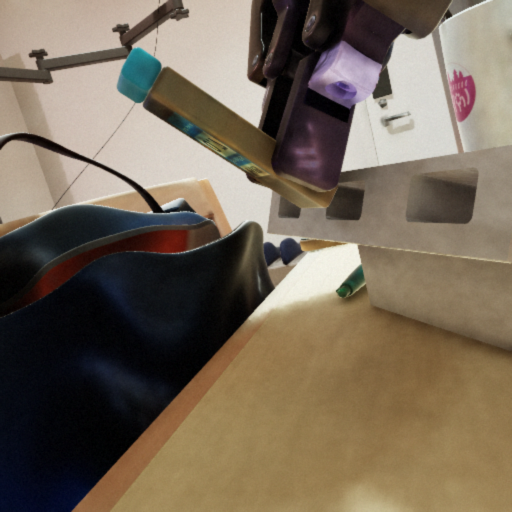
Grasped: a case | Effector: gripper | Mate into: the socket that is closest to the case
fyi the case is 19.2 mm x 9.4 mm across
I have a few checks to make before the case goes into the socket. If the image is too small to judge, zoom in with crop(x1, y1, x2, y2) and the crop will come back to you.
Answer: crop(150, 110, 440, 400)
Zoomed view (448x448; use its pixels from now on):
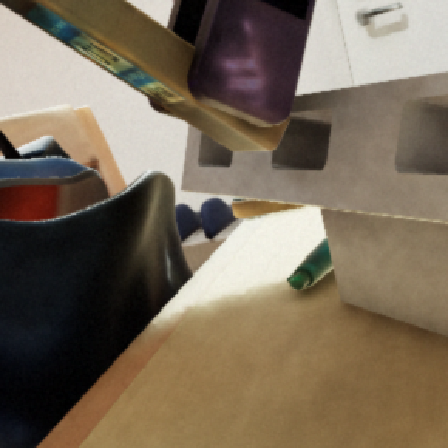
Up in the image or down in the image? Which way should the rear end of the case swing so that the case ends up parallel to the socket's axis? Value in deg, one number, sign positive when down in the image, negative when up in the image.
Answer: 22
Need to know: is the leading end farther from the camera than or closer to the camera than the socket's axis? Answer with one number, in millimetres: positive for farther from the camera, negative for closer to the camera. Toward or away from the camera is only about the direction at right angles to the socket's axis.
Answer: 3.3
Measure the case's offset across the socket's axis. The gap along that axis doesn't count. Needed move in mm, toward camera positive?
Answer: 3.3 mm
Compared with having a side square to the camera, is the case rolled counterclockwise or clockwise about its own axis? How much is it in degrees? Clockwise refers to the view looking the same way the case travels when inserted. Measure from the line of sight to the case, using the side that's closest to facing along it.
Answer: counterclockwise, 18 degrees
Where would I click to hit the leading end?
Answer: (263,135)
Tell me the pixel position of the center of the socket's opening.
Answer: (299,140)
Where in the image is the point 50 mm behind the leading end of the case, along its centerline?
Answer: (72,9)
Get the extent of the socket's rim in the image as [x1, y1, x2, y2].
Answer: [270, 107, 333, 170]
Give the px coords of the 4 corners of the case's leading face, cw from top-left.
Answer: (251,119), (295,114), (276,153), (234,154)
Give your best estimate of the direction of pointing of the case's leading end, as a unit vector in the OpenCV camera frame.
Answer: [0.81, 0.45, 0.37]
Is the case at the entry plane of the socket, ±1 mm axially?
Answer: no
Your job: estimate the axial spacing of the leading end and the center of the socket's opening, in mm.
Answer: 7.6 mm
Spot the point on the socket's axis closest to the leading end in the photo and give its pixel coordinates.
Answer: (270,135)
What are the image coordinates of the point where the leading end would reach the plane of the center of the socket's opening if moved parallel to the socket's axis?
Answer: (292,140)
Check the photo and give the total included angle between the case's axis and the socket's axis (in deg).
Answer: 22 degrees
